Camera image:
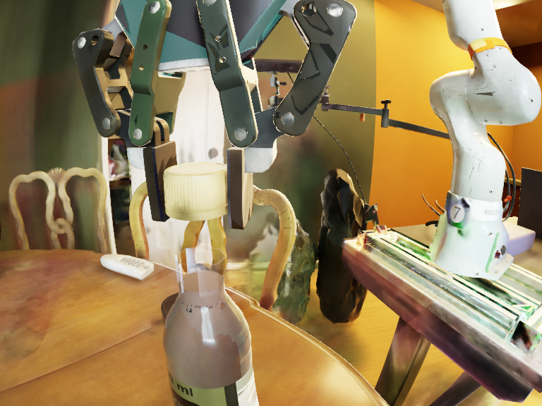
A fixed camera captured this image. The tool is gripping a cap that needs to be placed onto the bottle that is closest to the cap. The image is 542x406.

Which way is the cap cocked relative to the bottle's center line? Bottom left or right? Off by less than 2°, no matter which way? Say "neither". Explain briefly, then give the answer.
Bottom at x=198, y=208
20 mm back along its center line: x=196, y=168
If it were straight, that would be at x=198, y=167
The difference has a component of 1.8 px left
At about 2.09 px/mm, that's 1.8 / 2.09 = 0.9 mm
Its top leans asin(0.9 / 20) = 3° that way, so its bottom points right
Answer: right
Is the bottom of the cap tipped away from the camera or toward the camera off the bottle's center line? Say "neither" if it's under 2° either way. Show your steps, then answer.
If it were straight, the cap would be seen about 76° from end-on
It's seen about 71° from end-on
Its top leans 76 - 71 = 5° toward the camera, so its bottom points away from the camera
Answer: away
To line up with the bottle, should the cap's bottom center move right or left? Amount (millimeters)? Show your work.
Bottom at x=198, y=208, bottle at x=200, y=255
Gap along the axis ≈ 25.4 mm
Pushed straight on, it lands at x=200, y=255
Its miss has a component of 0.2 px left
Scale that way ≈ 1.91 px/mm
Offset = 0.2 / 1.91 = 0.1 mm
Answer: 0.1 mm right
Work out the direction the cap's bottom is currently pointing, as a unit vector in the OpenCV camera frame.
[-0.02, 0.95, 0.32]
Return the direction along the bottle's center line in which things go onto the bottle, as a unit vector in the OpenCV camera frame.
[-0.04, 0.97, 0.22]
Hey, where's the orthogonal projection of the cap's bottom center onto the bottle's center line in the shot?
x=198, y=208
